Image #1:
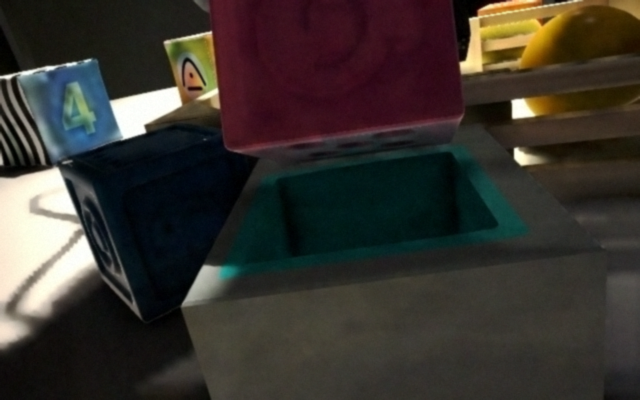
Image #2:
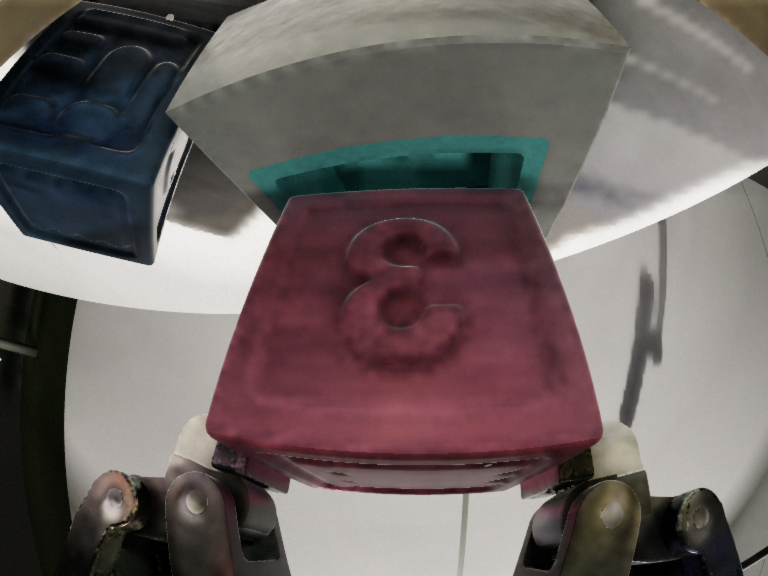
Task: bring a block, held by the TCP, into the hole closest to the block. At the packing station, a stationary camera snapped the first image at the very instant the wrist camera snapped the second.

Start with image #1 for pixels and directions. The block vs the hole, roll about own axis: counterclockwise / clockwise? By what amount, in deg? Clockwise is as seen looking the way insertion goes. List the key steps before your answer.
Across its leading end, its midline runs from [260, 159] to [458, 132]
Matched to the hole, that would run from [257, 159] to [457, 134]
So it's rolled about 6° clockwise
So: Clockwise, 6°
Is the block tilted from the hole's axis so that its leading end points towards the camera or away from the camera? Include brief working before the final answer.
If it were straight, the block would be seen about 74° from end-on
It's seen about 97° from end-on
Its tail end leans 97 - 74 = 23° away from the camera, so its leading end points towards the camera
So: Towards
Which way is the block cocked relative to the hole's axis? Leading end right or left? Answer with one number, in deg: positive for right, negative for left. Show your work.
Leading end at [355, 146]
30 mm back along its center line: [342, 34]
If it were straight, that would be at [335, 28]
The difference has a component of 5.7 px right
At about 3.97 px/mm, that's 5.7 / 3.97 = 1.4 mm
Its tail end leans asin(1.4 / 30) = 3° that way, so its leading end points left
So: -3
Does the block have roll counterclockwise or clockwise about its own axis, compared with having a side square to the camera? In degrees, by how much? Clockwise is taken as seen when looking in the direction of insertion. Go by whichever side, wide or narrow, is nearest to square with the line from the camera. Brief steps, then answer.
Across its leading end, its midline runs from [260, 159] to [458, 132]
Square to the camera, that would run from [257, 158] to [456, 134]
So it's rolled about 7° clockwise
So: Clockwise, 7°
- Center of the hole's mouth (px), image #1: [364, 197]
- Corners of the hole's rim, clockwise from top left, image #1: [276, 177], [449, 149], [501, 228], [243, 264]
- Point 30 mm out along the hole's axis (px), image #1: [346, 87]
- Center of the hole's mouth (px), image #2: [409, 223]
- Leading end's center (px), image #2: [409, 270]
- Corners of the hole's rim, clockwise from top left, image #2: [269, 176], [526, 149], [497, 257], [345, 266]
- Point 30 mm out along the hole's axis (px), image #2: [410, 328]
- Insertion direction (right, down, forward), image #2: [0.02, -0.95, 0.30]
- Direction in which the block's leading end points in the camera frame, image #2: [0.06, -0.76, 0.65]
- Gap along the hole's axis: 14.4 mm
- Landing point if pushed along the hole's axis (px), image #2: [408, 223]
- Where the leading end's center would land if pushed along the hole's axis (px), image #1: [363, 197]
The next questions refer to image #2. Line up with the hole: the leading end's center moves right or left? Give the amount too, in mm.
Right, 0.2 mm
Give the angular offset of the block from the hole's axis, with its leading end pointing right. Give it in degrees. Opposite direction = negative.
1
